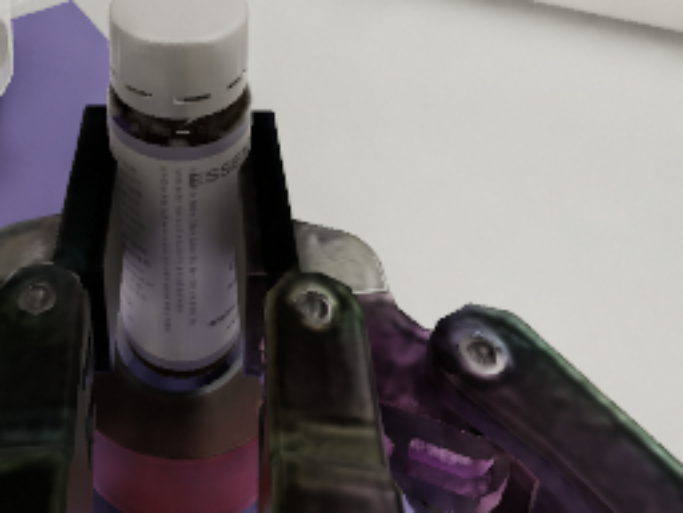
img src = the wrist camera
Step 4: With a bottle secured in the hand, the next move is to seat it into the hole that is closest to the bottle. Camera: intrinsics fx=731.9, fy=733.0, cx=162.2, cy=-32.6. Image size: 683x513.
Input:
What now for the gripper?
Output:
Move the bottle 2 mm further from the camera. Then slide it straight in.
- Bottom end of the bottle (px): (181,326)
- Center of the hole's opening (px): (180,325)
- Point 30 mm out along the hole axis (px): (181,223)
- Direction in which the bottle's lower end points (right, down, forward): [0.02, 0.87, 0.49]
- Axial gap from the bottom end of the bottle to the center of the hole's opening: 2 mm
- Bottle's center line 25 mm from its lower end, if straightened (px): (182,241)
